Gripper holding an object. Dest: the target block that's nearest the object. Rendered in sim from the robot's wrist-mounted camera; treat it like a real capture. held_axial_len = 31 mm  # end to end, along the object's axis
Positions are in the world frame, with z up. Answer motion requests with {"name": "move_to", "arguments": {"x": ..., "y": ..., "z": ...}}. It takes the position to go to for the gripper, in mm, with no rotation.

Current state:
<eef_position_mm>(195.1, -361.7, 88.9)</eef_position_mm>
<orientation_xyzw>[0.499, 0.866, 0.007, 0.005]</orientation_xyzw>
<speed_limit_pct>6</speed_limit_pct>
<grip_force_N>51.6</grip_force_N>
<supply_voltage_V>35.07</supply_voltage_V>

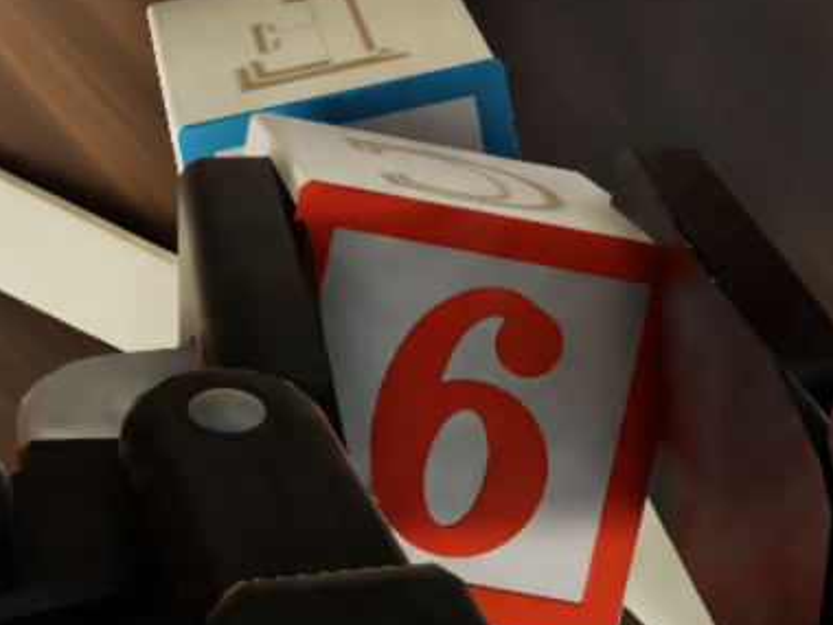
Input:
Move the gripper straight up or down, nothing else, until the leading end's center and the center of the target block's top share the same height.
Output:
{"name": "move_to", "arguments": {"x": 195.1, "y": -361.7, "z": 81.3}}
